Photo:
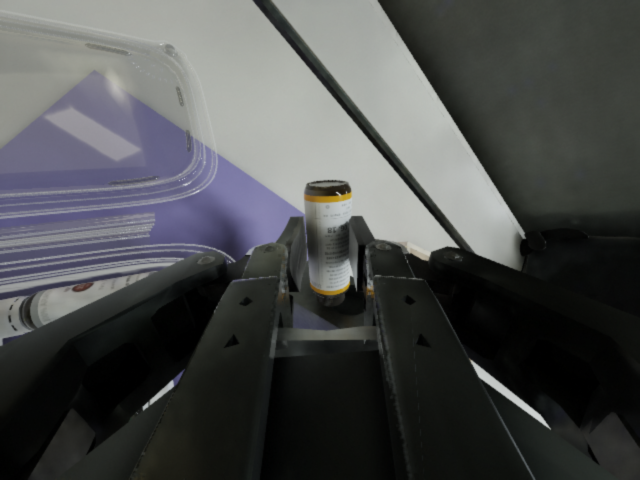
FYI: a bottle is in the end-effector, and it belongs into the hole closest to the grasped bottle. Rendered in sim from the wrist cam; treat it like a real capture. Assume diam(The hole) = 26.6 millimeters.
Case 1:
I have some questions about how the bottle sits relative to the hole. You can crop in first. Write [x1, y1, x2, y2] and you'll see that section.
[180, 80, 430, 330]
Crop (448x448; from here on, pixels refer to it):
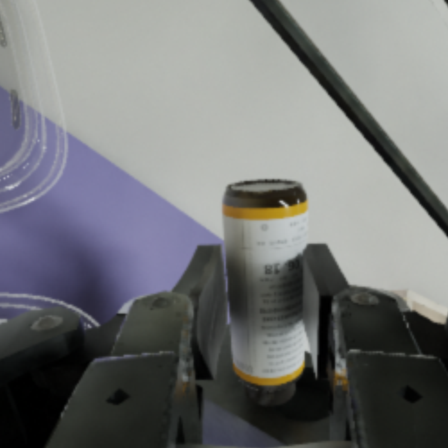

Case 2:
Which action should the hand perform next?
Swing the bottle's back end 5° nearer to the camera, pivoting on its leading end. Move the bottle 11.9 mm to the right and 1.5 mm further from the camera. Then push it straight in.

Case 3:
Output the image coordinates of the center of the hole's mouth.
x=302, y=391

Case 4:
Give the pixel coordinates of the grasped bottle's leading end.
x=269, y=387

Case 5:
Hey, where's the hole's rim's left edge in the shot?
x=265, y=390

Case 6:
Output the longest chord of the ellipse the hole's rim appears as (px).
75

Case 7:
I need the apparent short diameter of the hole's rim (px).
55

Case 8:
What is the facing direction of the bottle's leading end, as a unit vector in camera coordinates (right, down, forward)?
[0.04, 0.91, 0.41]

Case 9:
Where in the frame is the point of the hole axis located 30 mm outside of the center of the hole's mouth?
x=304, y=323

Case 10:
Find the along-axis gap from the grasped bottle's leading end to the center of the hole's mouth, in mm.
3.0

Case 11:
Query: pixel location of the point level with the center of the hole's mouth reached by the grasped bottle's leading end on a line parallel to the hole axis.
x=269, y=394

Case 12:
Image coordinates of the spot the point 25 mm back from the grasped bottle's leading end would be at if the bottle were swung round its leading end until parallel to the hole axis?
x=267, y=330
